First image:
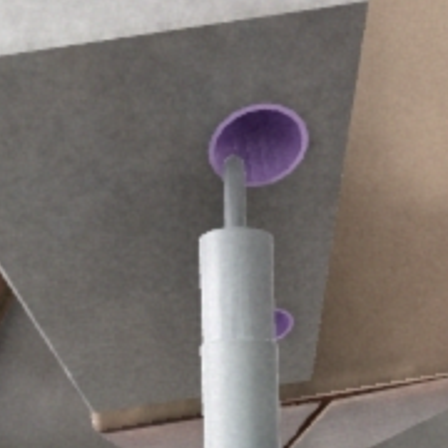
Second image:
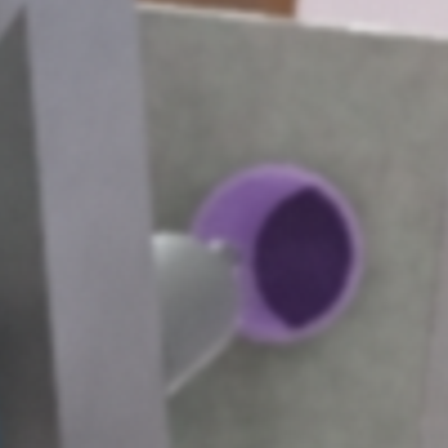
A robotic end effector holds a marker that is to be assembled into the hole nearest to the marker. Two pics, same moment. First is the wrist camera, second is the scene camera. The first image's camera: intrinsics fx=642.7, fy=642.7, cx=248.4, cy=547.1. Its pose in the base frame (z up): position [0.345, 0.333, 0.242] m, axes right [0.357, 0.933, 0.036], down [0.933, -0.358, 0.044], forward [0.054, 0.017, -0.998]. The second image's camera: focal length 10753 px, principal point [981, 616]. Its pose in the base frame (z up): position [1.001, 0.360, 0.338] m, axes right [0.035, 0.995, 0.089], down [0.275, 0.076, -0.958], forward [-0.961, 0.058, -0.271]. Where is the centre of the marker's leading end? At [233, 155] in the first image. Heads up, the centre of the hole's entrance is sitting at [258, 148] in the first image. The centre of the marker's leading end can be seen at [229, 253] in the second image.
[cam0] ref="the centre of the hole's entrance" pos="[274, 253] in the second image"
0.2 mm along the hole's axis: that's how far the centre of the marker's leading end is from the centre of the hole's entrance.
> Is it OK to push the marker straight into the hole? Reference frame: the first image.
No. Tilt the marker's rear end 9 degrees right and 20 degrees to the near side, pivoting on its leading end. Shift the marker 3 mm right. Then guide it straight in.

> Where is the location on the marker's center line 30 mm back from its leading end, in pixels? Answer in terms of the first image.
[241, 411]

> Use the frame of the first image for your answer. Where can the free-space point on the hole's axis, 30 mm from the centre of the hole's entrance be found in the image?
[300, 378]

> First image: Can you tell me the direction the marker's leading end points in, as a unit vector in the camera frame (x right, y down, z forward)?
[-0.03, -0.99, -0.15]

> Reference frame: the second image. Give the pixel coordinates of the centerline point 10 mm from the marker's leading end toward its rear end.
[174, 299]

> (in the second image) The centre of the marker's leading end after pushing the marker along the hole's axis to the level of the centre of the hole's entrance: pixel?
[229, 253]

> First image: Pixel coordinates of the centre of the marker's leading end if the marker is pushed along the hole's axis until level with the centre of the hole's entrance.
[233, 154]

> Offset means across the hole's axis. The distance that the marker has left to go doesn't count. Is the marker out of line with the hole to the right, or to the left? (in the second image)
left

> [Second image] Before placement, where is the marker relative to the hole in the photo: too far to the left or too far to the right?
It's too far to the left.
